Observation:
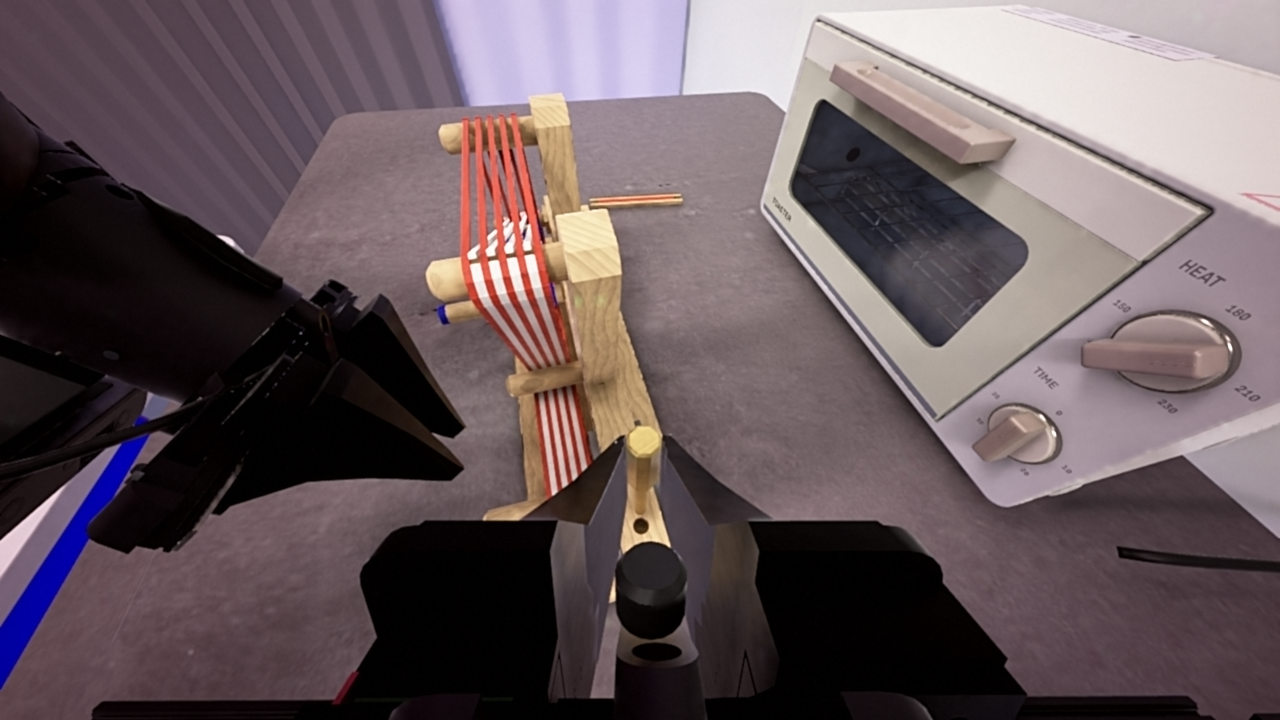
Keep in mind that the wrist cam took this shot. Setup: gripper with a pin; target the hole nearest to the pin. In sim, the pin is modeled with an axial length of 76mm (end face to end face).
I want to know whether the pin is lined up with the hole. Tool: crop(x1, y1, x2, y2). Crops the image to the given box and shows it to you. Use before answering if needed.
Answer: crop(600, 470, 700, 570)
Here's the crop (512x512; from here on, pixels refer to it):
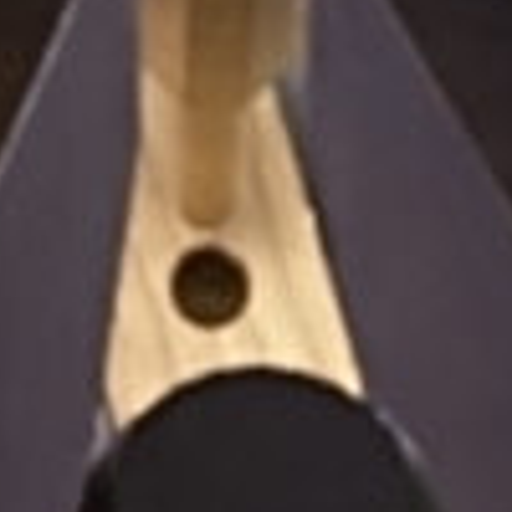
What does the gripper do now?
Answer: Shift the pin 1.0 mm right and 7.2 mm to the near side. Then slide it straight in.
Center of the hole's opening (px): (210, 285)
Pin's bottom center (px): (205, 203)
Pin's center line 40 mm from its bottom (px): (214, 49)
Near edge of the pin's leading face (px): (203, 235)
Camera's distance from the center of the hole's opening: 19.9 cm
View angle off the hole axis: 14.0°
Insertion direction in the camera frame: [-0.02, 0.61, 0.79]
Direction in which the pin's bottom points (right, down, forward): [-0.02, 0.61, 0.79]
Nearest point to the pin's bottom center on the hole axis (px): (210, 283)
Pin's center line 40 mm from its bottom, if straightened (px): (213, 53)
